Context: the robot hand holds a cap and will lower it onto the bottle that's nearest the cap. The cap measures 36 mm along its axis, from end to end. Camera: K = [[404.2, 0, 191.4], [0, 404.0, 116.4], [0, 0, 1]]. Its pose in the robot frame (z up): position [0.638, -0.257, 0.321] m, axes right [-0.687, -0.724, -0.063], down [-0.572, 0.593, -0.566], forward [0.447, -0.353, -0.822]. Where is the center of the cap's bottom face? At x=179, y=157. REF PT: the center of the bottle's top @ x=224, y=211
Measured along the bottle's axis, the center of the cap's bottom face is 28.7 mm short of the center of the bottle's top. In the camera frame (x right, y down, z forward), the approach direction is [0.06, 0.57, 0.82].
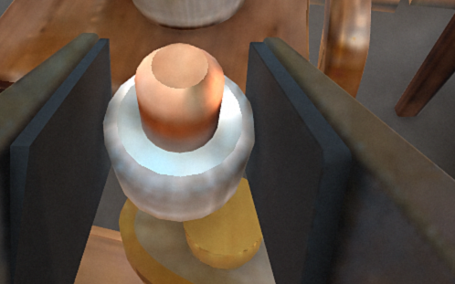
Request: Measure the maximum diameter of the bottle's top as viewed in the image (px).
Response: 86
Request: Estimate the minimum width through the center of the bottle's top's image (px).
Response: 81
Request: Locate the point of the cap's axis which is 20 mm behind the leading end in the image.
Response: x=179, y=115
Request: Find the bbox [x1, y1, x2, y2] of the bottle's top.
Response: [181, 173, 266, 254]
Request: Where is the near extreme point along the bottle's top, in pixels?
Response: x=229, y=254
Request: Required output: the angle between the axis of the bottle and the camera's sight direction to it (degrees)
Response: 21
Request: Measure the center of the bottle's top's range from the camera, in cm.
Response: 12.2 cm
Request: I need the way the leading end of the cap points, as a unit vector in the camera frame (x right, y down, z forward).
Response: [-0.03, 0.50, 0.86]
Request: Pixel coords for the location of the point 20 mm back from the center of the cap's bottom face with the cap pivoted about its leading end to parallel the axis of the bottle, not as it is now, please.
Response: x=171, y=108
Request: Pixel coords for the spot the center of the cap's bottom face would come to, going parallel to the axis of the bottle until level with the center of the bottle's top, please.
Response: x=188, y=203
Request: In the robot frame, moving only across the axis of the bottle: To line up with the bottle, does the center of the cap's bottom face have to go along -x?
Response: yes
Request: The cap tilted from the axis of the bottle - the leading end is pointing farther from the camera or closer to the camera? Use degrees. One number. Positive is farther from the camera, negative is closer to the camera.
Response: 5
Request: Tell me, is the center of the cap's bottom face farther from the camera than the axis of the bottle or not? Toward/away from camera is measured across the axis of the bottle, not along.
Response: yes
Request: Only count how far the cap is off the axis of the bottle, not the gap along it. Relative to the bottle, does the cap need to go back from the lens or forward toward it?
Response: Forward toward the lens, 3.3 mm.
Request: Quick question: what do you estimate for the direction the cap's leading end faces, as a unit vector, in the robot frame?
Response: [0.12, 0.01, -0.99]
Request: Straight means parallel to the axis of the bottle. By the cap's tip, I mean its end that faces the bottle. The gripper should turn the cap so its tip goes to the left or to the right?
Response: So the tip goes to the right.
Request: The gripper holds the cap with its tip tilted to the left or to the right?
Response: The tip is tilted to the left.
